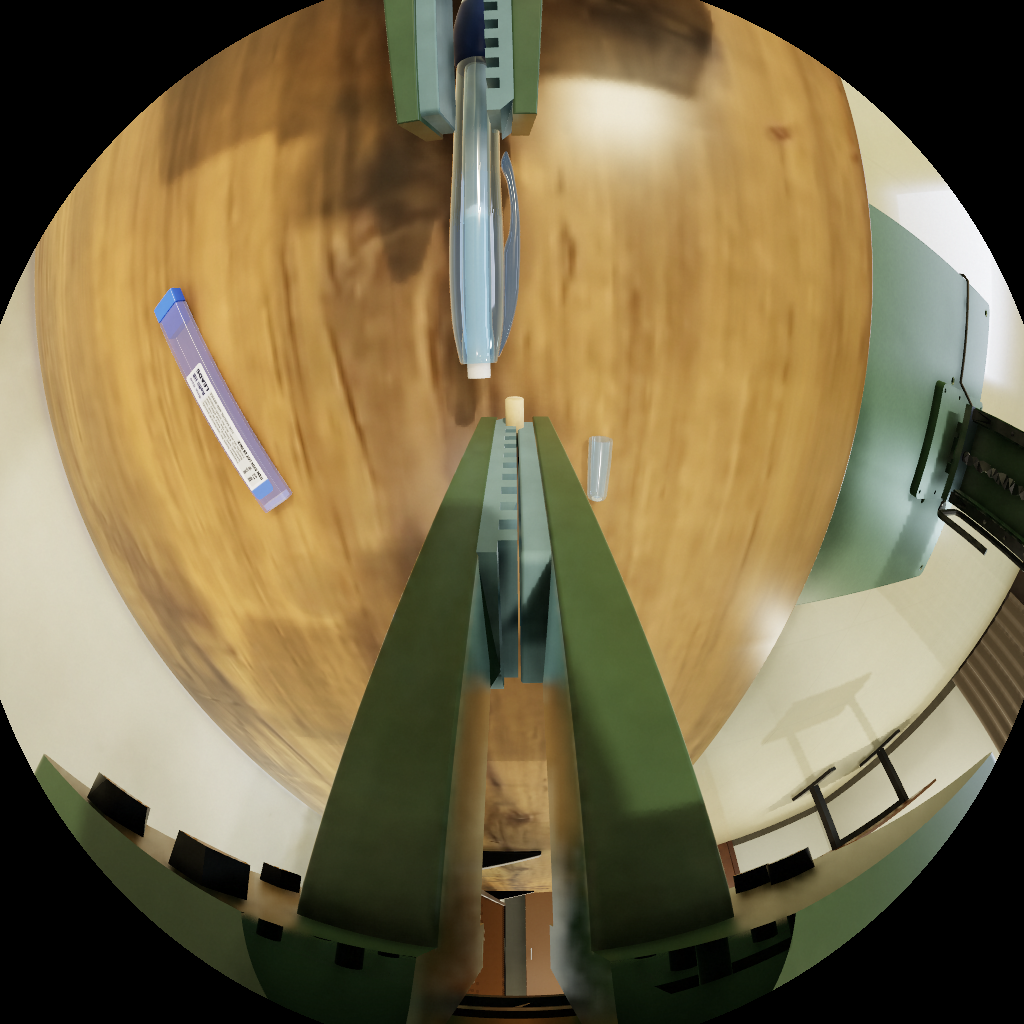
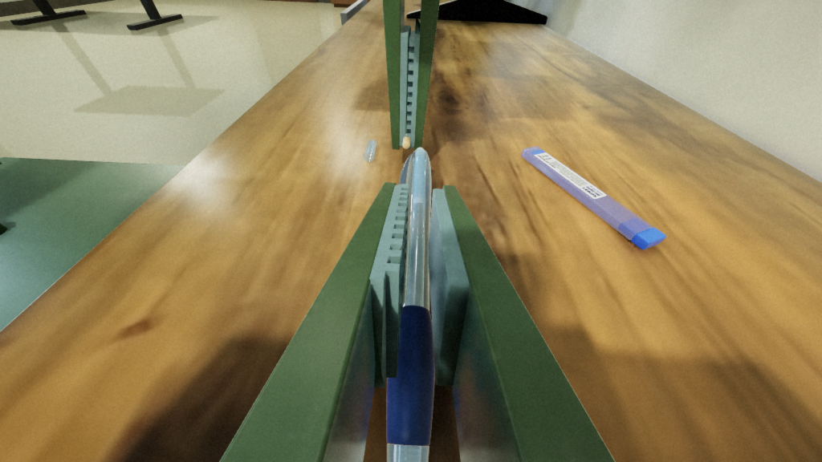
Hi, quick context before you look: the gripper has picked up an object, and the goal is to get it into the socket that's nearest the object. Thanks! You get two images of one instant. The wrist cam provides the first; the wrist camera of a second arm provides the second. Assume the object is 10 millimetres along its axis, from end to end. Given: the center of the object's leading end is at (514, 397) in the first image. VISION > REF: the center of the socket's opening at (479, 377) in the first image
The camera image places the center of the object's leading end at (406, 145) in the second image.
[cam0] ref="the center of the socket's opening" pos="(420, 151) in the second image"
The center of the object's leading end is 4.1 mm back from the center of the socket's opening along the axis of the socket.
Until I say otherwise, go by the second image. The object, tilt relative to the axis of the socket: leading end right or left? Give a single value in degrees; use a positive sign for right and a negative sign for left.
0
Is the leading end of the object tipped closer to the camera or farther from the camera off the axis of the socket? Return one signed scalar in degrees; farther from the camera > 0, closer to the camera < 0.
-6
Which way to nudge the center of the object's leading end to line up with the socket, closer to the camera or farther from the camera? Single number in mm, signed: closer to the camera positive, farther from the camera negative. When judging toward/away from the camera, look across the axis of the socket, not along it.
0.4
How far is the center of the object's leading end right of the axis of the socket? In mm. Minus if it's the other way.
-6.6
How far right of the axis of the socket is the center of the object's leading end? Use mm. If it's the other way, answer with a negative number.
-6.6
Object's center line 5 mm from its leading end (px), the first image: (514, 422)
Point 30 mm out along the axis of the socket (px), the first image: (485, 523)
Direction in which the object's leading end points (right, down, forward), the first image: [-0.02, -0.87, -0.48]
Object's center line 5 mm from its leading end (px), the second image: (406, 140)
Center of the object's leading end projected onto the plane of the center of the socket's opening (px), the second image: (405, 151)
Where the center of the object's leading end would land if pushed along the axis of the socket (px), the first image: (514, 376)
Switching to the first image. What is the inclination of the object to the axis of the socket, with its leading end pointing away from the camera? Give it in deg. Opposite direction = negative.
-6
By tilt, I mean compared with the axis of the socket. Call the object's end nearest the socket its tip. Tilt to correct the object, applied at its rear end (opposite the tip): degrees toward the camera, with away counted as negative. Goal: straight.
6°
